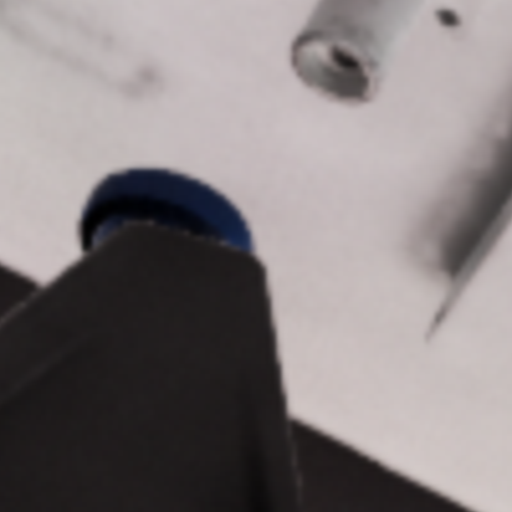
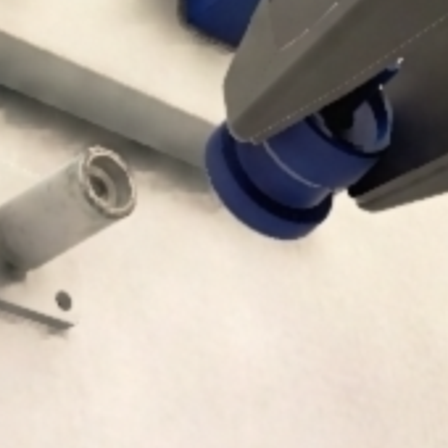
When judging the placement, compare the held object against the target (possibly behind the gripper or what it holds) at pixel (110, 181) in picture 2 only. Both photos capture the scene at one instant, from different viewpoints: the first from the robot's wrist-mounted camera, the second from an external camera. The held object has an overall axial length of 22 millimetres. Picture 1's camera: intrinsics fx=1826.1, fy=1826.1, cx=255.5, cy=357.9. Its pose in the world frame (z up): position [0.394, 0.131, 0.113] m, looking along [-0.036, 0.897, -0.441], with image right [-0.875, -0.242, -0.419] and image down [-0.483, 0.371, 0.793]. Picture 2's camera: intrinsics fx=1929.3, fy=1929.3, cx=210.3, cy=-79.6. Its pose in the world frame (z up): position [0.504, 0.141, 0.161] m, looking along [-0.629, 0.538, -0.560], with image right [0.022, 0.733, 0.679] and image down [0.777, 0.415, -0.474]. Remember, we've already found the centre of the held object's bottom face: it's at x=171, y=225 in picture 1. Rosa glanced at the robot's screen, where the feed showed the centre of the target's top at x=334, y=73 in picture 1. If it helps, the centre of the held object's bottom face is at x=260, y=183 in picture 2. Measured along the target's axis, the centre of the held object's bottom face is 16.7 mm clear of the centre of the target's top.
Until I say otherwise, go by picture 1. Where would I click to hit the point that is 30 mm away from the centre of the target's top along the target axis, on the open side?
x=175, y=360
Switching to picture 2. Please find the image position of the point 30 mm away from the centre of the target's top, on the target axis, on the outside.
x=308, y=60
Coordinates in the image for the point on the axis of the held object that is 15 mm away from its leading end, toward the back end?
x=345, y=98
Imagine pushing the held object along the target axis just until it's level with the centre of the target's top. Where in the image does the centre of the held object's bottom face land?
x=152, y=245
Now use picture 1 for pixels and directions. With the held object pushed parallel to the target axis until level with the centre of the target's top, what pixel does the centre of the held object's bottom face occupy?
x=257, y=77
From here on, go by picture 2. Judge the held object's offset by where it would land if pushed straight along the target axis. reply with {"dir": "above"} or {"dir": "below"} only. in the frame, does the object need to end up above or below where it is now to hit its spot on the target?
{"dir": "above"}
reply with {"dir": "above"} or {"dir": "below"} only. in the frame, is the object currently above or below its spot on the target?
{"dir": "below"}
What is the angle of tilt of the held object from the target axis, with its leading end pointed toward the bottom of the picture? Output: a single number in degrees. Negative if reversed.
11.9
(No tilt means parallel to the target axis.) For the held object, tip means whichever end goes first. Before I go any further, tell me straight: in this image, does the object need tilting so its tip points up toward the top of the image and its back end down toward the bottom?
Yes
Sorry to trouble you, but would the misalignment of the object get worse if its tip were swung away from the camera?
Yes
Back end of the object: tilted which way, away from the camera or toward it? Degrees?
Toward the camera, 2.6°
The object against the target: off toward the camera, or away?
away
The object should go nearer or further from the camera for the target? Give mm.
Nearer, 1 mm.
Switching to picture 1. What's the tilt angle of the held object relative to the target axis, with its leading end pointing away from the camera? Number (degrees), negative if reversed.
10.1
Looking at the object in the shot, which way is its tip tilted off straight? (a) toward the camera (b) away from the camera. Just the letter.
b
